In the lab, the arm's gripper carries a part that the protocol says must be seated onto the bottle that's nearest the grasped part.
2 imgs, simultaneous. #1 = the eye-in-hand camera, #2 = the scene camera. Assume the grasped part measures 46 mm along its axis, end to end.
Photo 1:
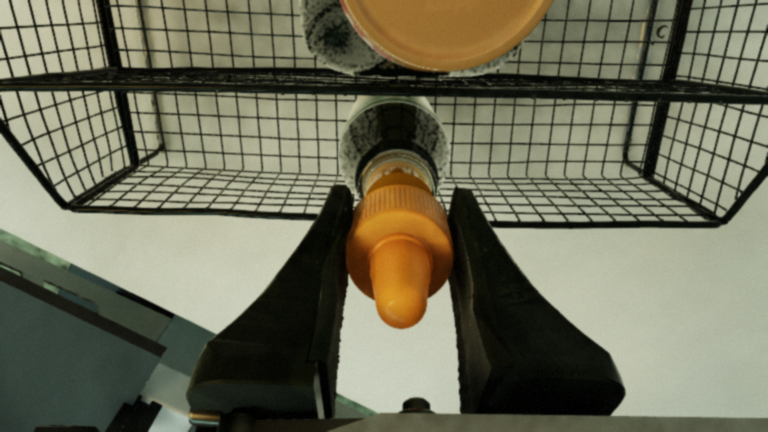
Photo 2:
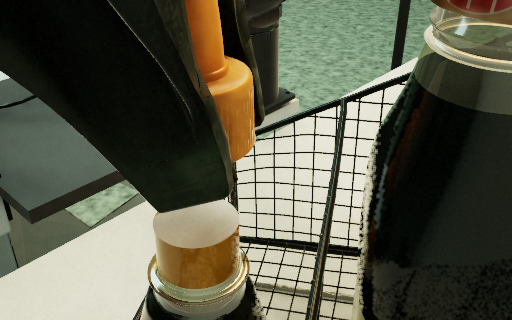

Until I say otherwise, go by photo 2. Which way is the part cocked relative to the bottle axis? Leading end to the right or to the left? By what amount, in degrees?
0°

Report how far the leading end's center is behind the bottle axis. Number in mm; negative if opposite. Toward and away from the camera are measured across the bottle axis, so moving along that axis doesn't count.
+1

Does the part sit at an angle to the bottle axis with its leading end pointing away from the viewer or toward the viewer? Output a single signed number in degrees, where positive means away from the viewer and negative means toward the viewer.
-1

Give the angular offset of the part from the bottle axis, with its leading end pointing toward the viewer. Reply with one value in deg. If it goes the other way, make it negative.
+1
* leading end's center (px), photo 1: (398,232)
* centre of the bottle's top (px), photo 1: (398,206)
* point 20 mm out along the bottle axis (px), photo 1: (401,228)
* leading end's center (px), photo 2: (197,140)
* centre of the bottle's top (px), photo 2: (196,220)
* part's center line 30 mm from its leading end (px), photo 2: (190,33)
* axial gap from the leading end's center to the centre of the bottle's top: 27 mm
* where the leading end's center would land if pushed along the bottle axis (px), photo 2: (201,218)
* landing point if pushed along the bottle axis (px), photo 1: (396,202)
